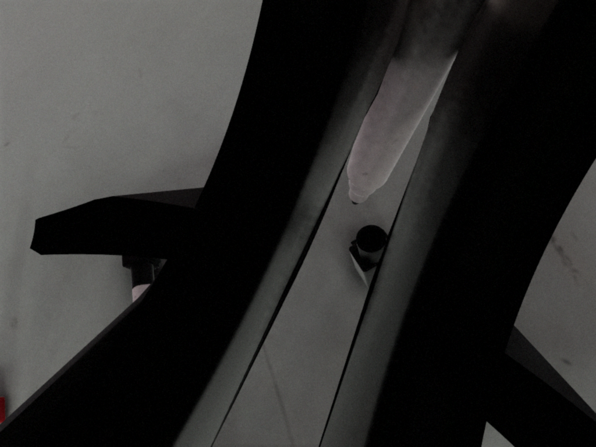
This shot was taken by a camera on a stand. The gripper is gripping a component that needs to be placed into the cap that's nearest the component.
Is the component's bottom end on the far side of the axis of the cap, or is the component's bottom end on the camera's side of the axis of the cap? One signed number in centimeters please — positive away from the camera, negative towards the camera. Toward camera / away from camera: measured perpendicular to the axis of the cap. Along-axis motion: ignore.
0.4

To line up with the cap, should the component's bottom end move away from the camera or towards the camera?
towards

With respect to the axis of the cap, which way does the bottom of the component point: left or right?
left

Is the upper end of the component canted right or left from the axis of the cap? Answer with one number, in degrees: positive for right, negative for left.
14

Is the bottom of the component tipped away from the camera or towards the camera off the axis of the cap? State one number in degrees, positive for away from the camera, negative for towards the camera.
9
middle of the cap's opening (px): (370, 238)
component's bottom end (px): (355, 201)
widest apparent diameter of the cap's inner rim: 24 px
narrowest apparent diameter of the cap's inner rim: 22 px
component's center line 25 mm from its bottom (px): (373, 156)
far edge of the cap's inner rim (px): (368, 227)
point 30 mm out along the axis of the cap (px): (361, 190)
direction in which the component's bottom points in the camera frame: [0.00, 0.31, 0.95]
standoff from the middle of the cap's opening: 1.8 cm
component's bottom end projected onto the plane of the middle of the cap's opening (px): (361, 228)
